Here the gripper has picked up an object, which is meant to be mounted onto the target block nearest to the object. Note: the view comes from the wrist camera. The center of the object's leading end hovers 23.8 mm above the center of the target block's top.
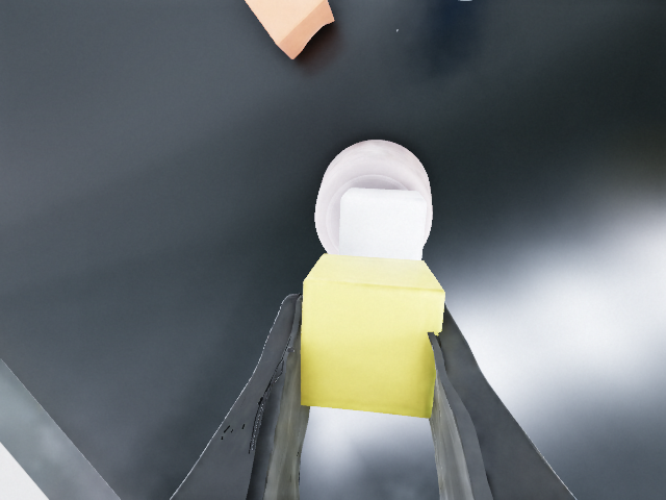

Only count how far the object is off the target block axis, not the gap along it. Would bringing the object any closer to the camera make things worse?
No
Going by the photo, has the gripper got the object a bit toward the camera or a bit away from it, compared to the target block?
A bit away from the camera, 17.7 mm.
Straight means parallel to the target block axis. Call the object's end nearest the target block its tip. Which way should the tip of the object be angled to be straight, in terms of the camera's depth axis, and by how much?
Toward the camera, 6°
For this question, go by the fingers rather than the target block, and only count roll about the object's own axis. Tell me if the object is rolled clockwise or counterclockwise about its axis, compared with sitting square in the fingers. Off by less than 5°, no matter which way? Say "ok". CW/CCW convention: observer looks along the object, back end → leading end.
clockwise
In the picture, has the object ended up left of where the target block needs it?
Yes
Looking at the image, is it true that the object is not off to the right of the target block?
Yes
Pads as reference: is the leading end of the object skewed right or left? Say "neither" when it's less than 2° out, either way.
neither
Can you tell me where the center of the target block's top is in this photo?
[381, 238]
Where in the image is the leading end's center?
[369, 305]
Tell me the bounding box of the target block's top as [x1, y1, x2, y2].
[338, 196, 427, 279]
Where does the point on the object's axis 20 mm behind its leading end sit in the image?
[368, 329]
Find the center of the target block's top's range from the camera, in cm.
13.7 cm
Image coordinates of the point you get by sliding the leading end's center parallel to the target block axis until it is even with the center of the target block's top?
[370, 279]
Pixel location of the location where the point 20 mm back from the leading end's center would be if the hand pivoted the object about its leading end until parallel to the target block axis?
[367, 336]
